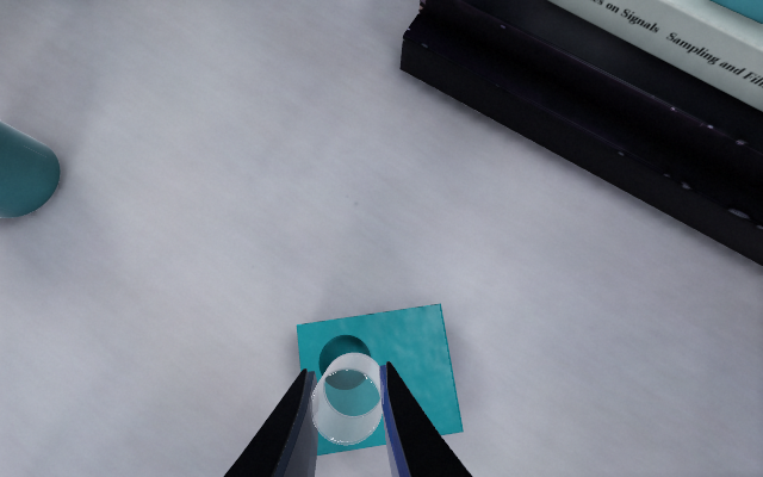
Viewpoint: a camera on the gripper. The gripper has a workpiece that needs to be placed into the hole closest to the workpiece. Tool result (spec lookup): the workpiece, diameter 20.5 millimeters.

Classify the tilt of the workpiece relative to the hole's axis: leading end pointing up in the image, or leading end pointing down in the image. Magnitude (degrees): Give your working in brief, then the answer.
Leading end at [353, 384]
20 mm back along its center line: [348, 401]
If it were straight, that would be at [349, 397]
The difference has a component of 3.7 px down in the image
At about 3.88 px/mm, that's 3.7 / 3.88 = 1.0 mm
Its tail end leans asin(1.0 / 20) = 3° that way, so its leading end points up in the image
=> up, 3°

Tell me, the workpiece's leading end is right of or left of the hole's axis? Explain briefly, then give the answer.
Leading end at [353, 384], hole at [345, 361]
Gap along the axis ≈ 30.8 mm
Pushed straight in, it lands at [358, 371]
Its miss has a component of 13.5 px right
Scale that way ≈ 2.42 px/mm
Offset = 13.5 / 2.42 = 5.6 mm
=> right

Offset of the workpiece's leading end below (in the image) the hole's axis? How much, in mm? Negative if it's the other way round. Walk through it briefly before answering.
Leading end at [353, 384], hole at [345, 361]
Gap along the axis ≈ 30.8 mm
Pushed straight in, it lands at [358, 371]
Its miss has a component of 9.9 px down in the image
Scale that way ≈ 2.55 px/mm
Offset = 9.9 / 2.55 = 3.9 mm
=> 3.9

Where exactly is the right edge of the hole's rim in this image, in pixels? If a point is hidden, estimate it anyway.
[371, 361]

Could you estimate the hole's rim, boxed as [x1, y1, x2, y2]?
[318, 334, 371, 389]

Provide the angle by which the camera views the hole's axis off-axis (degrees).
8°

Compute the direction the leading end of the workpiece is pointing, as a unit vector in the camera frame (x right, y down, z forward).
[0.00, 0.17, 0.99]
